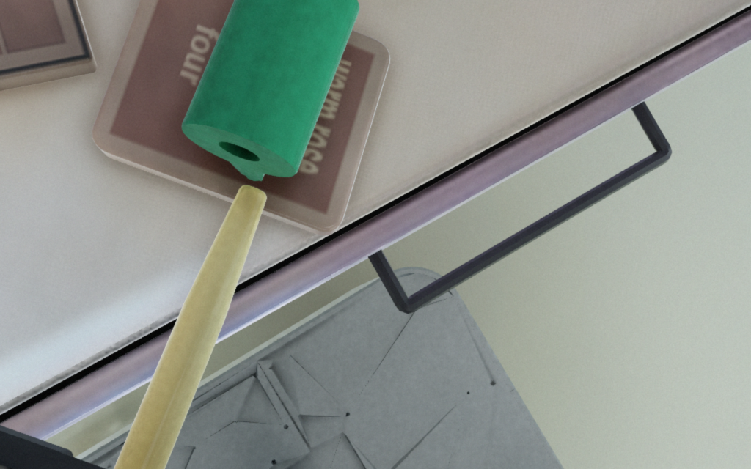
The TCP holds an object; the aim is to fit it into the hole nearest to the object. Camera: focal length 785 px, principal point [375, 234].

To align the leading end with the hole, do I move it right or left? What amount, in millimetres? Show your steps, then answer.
Leading end at [254, 189], hole at [239, 151]
Gap along the axis ≈ 5.3 mm
Pushed straight in, it lands at [262, 169]
Its miss has a component of 28.4 px right
Scale that way ≈ 4.2 px/mm
Offset = 28.4 / 4.2 = 6.8 mm
So: Left, 6.8 mm

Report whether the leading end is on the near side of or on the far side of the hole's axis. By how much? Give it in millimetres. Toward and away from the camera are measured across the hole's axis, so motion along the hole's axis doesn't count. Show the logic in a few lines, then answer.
Leading end at [254, 189], hole at [239, 151]
Gap along the axis ≈ 5.3 mm
Pushed straight in, it lands at [262, 169]
Its miss has a component of 7.5 px to the far side
Scale that way ≈ 0.93 px/mm
Offset = 7.5 / 0.93 = 8.1 mm
So: Far side, 8.1 mm
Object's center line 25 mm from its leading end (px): [217, 284]
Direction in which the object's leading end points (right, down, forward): [0.33, -0.92, 0.19]
